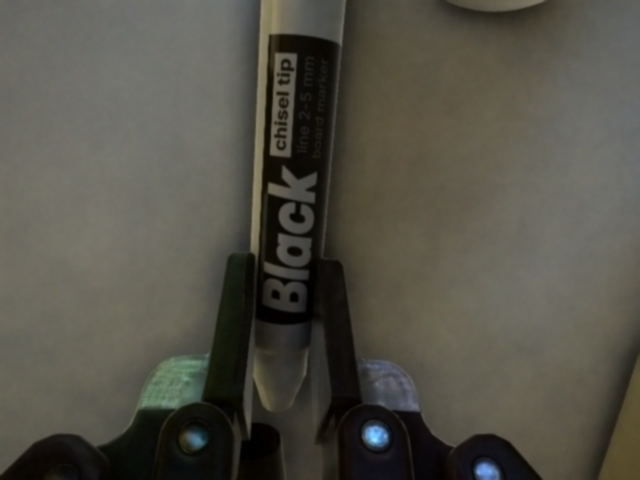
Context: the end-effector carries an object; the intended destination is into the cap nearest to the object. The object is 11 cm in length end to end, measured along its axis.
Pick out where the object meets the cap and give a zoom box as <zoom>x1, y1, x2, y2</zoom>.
<zoom>120, 200, 400, 480</zoom>
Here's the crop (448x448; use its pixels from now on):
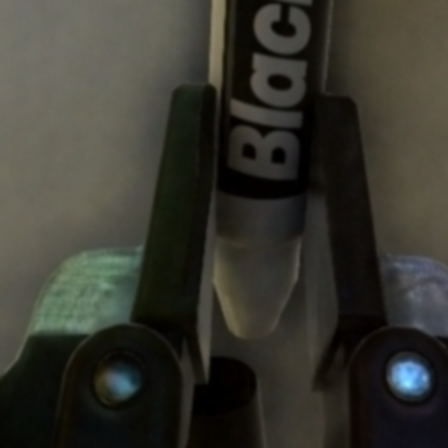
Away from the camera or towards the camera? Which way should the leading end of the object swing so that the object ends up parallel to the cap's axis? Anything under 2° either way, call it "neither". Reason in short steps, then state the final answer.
If it were straight, the object would be seen about 55° from end-on
It's seen about 54° from end-on
Its back end leans 55 - 54 = 1° towards the camera, so its leading end points away from the camera
Answer: neither
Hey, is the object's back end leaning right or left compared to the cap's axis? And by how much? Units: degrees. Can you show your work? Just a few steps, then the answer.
Leading end at [251, 324]
50 mm back along its center line: [269, 41]
If it were straight, that would be at [243, 38]
The difference has a component of 25.8 px right
At about 6.54 px/mm, that's 25.8 / 6.54 = 3.9 mm
Its back end leans asin(3.9 / 50) = 4° that way, so its leading end points left
Answer: right, 4°
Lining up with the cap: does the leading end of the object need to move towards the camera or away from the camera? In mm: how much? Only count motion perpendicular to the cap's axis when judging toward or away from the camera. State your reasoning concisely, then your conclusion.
Leading end at [251, 324], cap at [212, 385]
Gap along the axis ≈ 9.7 mm
Pushed straight in, it lands at [252, 373]
Its miss has a component of 8.3 px away from the camera
Scale that way ≈ 3.99 px/mm
Offset = 8.3 / 3.99 = 2.1 mm
Answer: towards, 2.1 mm
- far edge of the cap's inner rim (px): [213, 357]
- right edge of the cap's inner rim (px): [256, 381]
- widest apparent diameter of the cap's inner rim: 88 px
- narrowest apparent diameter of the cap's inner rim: 59 px
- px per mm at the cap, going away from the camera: 4.1
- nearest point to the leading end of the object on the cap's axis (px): [210, 335]
